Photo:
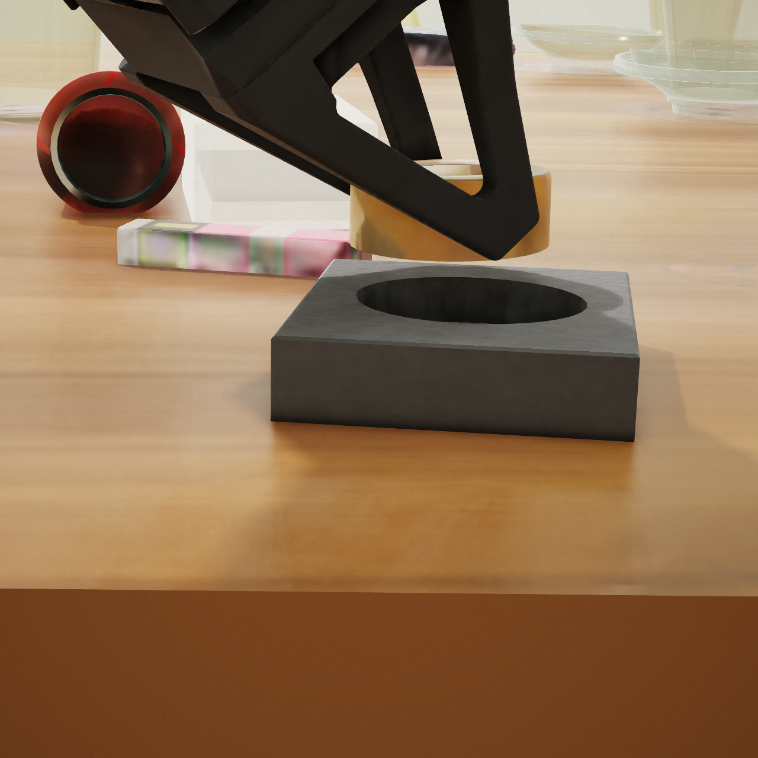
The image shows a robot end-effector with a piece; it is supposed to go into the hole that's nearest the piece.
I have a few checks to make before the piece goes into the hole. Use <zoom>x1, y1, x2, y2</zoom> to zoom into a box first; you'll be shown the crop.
<zoom>230, 40, 660, 470</zoom>
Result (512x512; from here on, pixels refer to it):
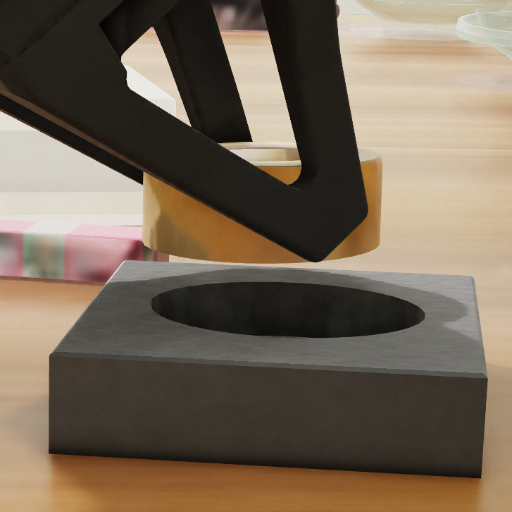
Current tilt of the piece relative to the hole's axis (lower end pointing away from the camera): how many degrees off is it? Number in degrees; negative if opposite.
1
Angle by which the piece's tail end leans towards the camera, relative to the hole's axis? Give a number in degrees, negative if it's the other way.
1
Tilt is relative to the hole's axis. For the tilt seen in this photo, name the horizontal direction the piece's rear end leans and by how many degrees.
Left, 2°
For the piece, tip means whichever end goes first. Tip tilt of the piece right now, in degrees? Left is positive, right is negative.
-2°
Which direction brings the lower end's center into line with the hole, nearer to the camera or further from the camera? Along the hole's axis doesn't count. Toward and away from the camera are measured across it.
nearer
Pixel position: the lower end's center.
(260, 242)
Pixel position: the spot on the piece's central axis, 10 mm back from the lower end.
(260, 191)
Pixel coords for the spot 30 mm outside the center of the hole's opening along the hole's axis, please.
(292, 148)
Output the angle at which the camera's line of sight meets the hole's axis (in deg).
77
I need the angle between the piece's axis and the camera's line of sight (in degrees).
79
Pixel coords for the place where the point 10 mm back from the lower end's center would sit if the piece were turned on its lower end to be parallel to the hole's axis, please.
(262, 191)
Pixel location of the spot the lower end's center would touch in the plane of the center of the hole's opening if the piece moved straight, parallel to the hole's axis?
(259, 285)
